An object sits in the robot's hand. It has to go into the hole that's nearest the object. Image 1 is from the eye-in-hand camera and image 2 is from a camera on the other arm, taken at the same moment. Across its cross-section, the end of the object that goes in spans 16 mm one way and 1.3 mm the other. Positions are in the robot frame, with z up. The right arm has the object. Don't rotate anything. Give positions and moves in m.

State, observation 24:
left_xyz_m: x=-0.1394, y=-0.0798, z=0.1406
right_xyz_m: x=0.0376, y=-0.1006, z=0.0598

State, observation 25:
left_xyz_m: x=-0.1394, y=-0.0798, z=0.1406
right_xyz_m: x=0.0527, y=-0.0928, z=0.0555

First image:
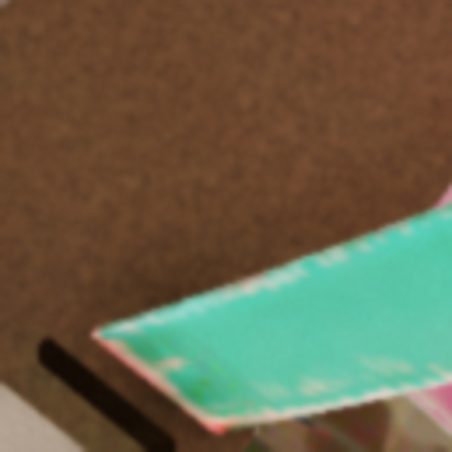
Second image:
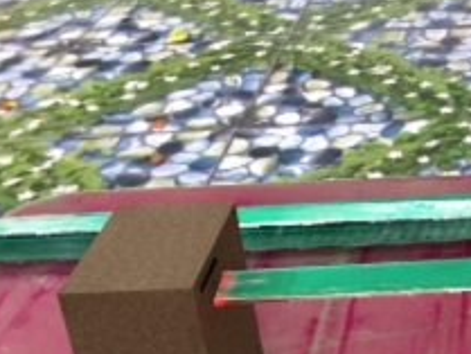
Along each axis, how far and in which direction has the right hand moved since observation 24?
x=0.0151, y=0.0078, z=-0.0043
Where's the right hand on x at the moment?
0.0527
